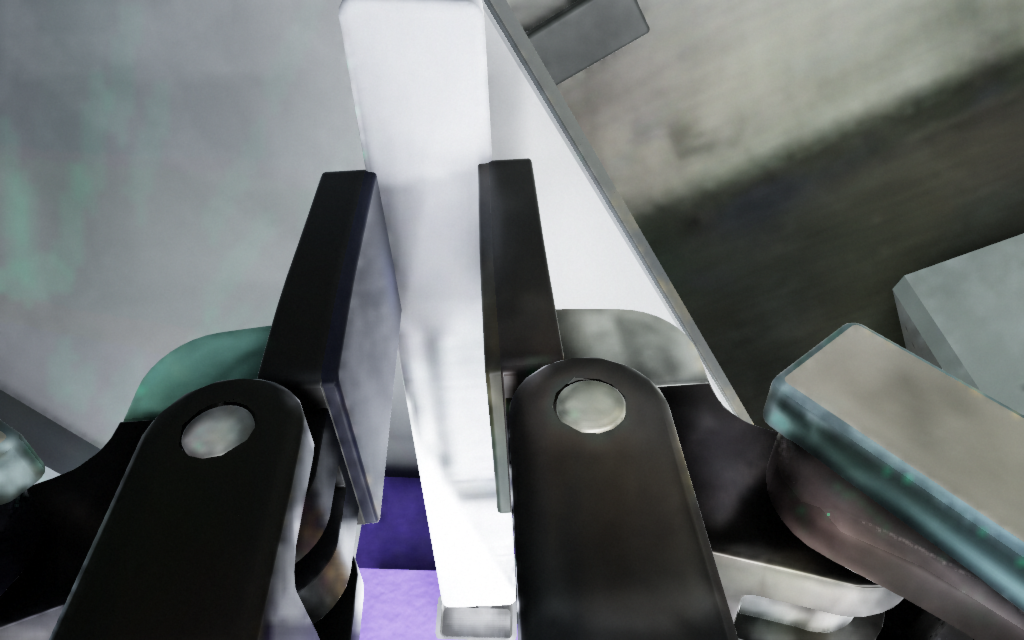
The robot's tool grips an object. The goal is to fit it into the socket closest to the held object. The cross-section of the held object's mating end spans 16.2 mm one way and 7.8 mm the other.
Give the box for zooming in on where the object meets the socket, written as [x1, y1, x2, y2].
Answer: [340, 370, 610, 640]
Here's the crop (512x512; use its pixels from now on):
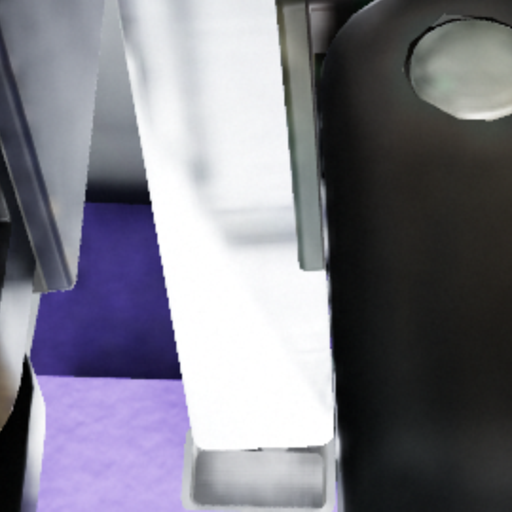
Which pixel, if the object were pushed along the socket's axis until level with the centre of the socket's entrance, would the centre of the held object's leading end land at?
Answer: (264,451)
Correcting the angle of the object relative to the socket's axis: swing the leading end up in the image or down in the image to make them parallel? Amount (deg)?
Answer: 17° up
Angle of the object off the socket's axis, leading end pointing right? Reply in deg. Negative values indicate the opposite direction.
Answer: 4
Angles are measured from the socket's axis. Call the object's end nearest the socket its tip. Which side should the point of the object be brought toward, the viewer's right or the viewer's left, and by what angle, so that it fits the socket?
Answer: The viewer's left, 4°
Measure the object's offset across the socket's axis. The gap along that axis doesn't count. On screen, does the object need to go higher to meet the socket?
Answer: No
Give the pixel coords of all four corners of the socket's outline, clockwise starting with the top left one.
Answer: (194,430), (327,435), (326,509), (188,505)
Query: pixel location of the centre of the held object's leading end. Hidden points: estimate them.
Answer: (266,420)
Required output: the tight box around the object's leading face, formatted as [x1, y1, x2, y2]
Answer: [200, 385, 334, 457]
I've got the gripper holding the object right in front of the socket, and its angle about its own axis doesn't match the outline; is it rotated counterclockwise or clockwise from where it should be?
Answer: It's rotated 5° counterclockwise from where it should be.
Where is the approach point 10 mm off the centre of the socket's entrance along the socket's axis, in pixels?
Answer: (260,452)
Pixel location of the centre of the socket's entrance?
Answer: (259,469)
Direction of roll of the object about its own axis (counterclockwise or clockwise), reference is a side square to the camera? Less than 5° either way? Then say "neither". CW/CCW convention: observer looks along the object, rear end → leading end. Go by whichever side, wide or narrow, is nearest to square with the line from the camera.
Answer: neither
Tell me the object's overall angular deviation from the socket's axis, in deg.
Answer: 17
